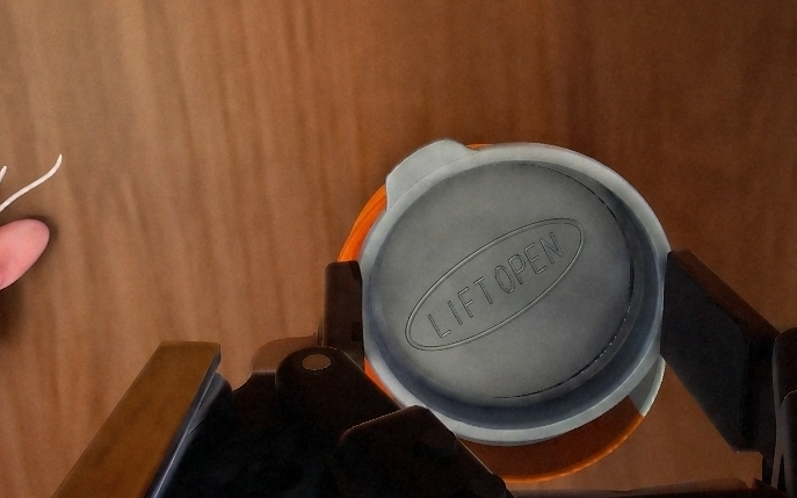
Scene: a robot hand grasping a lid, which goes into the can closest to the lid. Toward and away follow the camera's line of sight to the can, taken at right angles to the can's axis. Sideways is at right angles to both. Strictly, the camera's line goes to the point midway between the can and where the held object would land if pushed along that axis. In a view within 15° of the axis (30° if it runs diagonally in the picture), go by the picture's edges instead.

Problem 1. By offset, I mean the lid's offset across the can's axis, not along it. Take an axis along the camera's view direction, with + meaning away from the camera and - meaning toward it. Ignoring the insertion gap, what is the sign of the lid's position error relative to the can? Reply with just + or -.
-

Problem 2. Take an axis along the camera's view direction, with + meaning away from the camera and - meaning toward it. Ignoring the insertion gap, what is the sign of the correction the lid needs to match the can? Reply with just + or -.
+

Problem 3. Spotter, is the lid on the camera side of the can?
Yes
